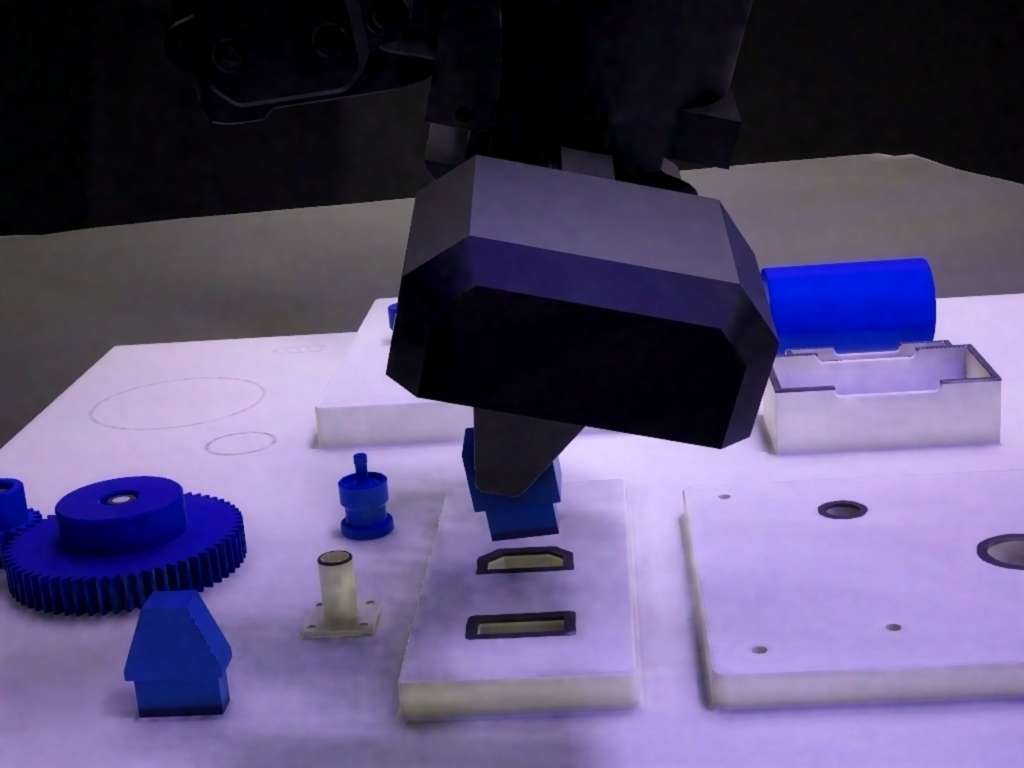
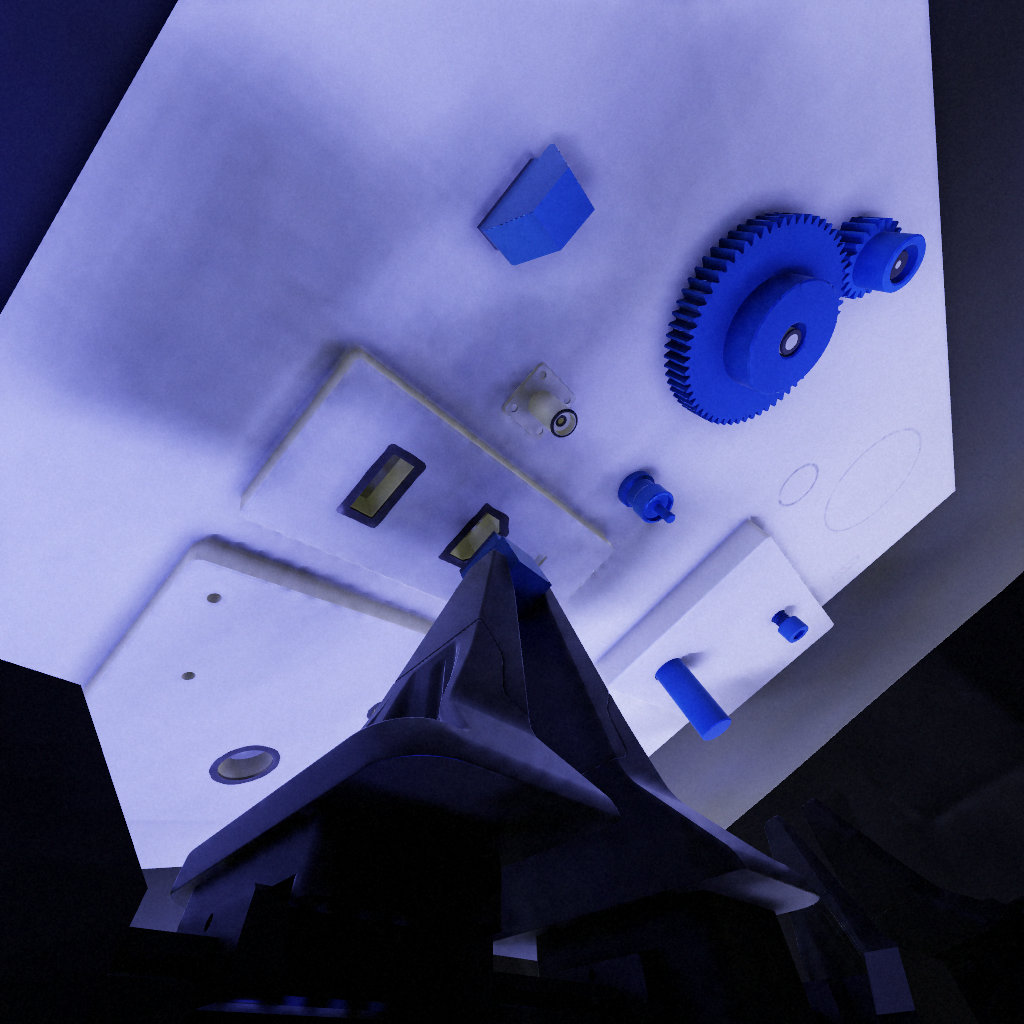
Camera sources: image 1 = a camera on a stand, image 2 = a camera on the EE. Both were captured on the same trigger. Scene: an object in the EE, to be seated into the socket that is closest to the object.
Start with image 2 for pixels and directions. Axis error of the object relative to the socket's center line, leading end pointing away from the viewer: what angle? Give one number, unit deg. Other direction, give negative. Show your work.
If it were straight, the object would be seen about 44° from end-on
It's seen about 30° from end-on
Its back end leans 44 - 30 = 14° toward the viewer, so its leading end points away from the viewer
Final answer: +14

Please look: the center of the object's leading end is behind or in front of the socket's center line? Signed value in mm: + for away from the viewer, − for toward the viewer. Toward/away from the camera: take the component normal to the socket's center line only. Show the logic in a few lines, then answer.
Image 2: leading end at (485,557), socket at (478,539)
Image 1: leading end at (526,527), socket at (525,559)
Let g be the gap along the axis, d the offset away from image 2's camera, and s the offset to the right in image 2
s ≈ -0.6 mm
In image 2 it looks 5.8 mm out along the axis: 0.67 g + 0.74 d = 5.8
In image 1 it looks 7.6 mm out along the axis: 0.92 g + 0.34 d + 0.19 s = 7.6
Solving: g = 8.2 mm, d = 0.4 mm
Final answer: +0.4

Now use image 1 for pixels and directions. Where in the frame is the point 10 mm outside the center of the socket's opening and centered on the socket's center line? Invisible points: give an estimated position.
(522,521)

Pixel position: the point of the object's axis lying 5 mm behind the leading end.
(522,511)

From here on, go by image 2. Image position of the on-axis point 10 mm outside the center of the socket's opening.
(489,559)

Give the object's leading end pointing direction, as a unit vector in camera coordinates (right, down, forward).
[-0.28, -0.35, 0.89]

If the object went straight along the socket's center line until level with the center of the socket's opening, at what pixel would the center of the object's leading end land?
(477,541)

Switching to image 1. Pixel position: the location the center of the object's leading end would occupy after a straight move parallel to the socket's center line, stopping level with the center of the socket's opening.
(528,559)

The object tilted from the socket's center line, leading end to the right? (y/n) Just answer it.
Yes
